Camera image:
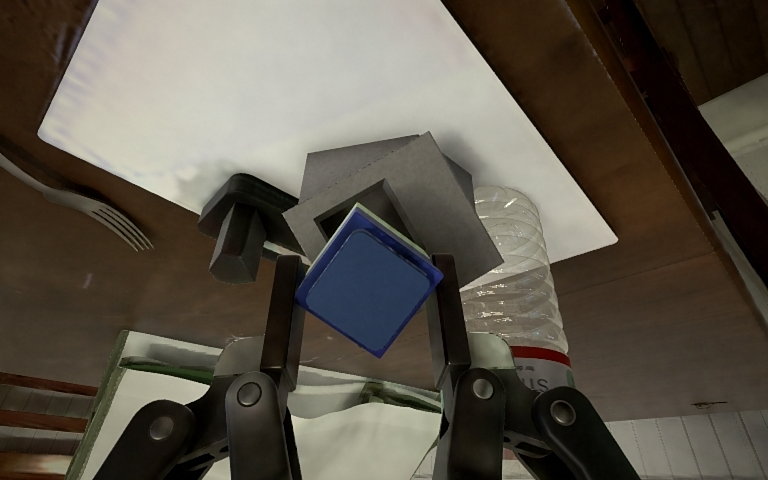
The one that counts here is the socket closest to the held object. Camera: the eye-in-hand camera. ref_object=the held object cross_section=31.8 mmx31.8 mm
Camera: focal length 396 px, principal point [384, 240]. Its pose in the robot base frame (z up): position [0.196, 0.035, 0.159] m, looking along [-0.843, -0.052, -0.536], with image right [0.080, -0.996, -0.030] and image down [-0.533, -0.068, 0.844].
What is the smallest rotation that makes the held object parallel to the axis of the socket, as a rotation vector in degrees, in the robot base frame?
[0, 11, 1]

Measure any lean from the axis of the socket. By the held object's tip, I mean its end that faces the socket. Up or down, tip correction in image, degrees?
Down 11°

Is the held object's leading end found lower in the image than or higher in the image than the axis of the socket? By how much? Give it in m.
lower, 0.0100 m

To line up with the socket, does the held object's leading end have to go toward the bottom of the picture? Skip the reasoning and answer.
no

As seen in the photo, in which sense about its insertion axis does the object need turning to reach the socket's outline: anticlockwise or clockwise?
clockwise

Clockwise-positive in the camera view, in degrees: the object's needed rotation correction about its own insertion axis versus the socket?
24°

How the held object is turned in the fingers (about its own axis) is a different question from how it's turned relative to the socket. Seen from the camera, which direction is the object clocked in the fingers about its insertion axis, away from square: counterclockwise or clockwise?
clockwise

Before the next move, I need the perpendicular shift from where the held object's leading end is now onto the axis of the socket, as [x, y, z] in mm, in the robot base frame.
[5.2, -0.8, -8.6]

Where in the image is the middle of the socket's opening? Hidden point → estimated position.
[370, 234]

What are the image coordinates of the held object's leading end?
[366, 259]

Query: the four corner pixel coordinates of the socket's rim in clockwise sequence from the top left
[312, 218], [385, 177], [426, 249], [354, 291]

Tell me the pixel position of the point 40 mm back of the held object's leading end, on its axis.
[368, 289]

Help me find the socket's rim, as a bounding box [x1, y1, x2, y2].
[312, 177, 426, 291]

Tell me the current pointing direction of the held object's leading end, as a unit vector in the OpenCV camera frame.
[-0.05, -0.17, 0.98]

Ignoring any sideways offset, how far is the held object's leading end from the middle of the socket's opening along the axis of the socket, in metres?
Hard to tell from nearly end-on: roughly 0.0000 to 0.0110 m. A look from the side would help.

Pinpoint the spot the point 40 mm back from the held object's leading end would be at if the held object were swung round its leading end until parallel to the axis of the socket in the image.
[368, 263]

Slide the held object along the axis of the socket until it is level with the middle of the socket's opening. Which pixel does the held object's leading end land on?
[366, 259]
